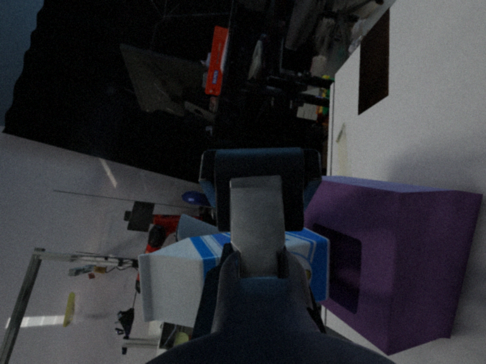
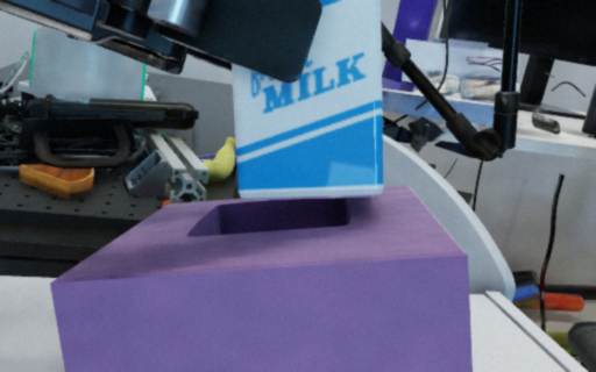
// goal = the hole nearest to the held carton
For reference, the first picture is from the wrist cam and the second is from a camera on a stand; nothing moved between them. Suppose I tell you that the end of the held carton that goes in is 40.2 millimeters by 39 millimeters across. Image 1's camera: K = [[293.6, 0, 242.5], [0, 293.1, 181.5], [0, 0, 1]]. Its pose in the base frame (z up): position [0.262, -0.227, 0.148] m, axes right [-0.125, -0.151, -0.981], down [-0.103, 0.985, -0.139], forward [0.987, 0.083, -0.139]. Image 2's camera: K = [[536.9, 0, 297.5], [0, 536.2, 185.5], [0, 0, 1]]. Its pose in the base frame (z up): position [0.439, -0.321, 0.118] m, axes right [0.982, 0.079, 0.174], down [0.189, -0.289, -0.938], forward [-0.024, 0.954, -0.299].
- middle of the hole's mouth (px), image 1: (332,265)
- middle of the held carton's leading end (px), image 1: (312,258)
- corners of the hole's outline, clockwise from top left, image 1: (312,221), (362,241), (357,317), (309,283)
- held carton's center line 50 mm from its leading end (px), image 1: (240,271)
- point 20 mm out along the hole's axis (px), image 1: (305,269)
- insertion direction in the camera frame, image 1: [0.92, -0.02, 0.39]
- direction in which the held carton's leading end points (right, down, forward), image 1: [0.94, -0.07, 0.34]
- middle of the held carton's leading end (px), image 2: (313,190)
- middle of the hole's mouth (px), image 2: (274,213)
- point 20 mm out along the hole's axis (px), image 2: (268,147)
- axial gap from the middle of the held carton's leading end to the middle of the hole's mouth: 6.1 mm
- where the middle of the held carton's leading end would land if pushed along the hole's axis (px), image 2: (315,210)
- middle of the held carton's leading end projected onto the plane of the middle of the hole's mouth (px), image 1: (320,257)
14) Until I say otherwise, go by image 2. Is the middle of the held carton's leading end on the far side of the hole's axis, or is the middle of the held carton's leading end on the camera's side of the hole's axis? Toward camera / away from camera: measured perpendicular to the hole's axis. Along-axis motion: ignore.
camera's side
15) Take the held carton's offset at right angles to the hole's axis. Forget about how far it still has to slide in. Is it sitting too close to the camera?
Yes
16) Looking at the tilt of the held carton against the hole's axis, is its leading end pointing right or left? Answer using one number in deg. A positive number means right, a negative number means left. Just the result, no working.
-3.1
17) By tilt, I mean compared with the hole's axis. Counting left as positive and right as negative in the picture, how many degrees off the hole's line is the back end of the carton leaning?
-3.1°
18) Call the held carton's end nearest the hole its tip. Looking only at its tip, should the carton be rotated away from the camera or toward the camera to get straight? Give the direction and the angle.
Away from the camera, 2.9°
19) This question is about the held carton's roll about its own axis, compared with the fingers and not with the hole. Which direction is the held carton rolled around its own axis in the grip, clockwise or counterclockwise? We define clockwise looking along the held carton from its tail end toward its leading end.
clockwise
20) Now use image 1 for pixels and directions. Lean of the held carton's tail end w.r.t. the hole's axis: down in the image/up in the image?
down
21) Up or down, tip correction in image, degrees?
Down 1.7°
